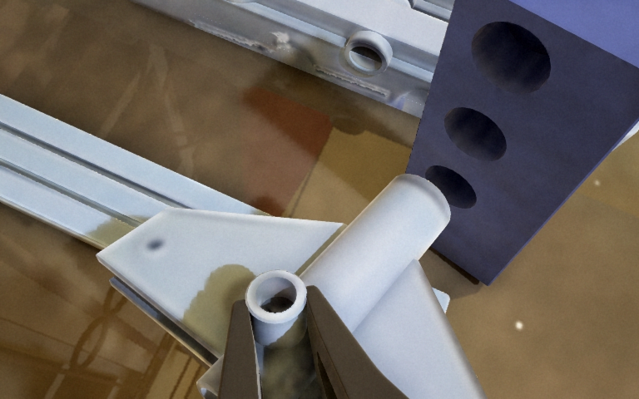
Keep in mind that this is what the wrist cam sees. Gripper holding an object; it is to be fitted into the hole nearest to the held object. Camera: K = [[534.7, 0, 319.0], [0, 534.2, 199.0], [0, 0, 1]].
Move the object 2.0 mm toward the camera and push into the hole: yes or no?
No. Swing the object's back end 11.0° away from the camera, pivoting on its leading end. Then make that move, and slide it straight in.
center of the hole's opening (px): (474, 135)
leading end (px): (419, 201)
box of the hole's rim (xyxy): [444, 107, 506, 161]
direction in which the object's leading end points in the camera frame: [0.62, -0.59, 0.52]
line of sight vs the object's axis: 51.4°
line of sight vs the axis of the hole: 53.7°
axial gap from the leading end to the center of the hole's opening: 32.4 mm
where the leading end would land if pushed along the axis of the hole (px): (472, 137)
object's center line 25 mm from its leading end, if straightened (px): (374, 256)
